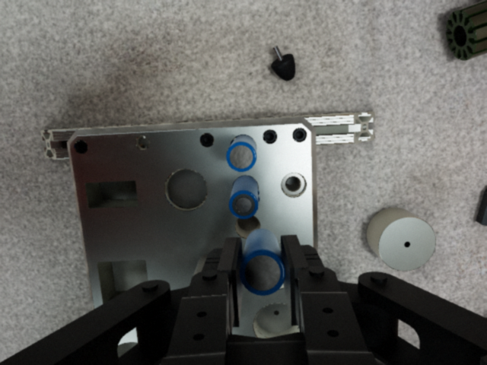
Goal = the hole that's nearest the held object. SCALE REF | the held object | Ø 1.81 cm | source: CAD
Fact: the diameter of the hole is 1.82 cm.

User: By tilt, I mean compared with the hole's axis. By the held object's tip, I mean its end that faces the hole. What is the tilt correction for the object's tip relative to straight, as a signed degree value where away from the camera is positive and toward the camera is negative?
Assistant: -11°

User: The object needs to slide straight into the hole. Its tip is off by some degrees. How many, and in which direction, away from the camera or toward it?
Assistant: 11 degrees, away from the camera.

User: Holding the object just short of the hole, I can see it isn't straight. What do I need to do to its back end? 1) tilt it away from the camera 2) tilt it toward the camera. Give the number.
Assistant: 1

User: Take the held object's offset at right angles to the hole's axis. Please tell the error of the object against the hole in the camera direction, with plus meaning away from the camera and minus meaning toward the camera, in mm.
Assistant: -11.4 mm

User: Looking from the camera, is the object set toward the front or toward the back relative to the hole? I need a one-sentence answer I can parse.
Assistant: It is set toward the front.

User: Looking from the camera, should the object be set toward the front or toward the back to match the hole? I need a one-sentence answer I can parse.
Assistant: It should be set toward the back.

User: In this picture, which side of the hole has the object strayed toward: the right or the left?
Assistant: It has strayed toward the right.
